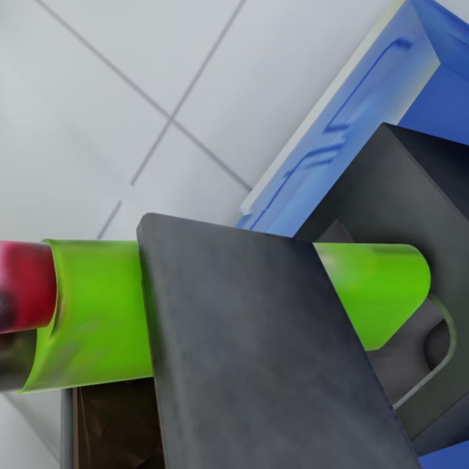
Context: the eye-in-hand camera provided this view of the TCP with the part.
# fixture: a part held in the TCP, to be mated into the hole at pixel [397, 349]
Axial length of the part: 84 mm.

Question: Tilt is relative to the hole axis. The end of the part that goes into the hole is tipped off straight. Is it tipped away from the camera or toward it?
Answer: toward

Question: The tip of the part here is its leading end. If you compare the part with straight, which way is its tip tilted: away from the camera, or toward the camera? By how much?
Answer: Toward the camera, 4 degrees

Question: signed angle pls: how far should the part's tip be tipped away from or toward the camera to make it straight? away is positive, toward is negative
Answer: +4°

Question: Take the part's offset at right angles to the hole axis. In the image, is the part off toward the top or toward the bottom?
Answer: Top

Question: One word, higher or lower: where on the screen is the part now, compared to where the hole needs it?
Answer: higher

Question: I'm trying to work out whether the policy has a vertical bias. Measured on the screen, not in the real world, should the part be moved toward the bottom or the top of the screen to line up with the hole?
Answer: Bottom
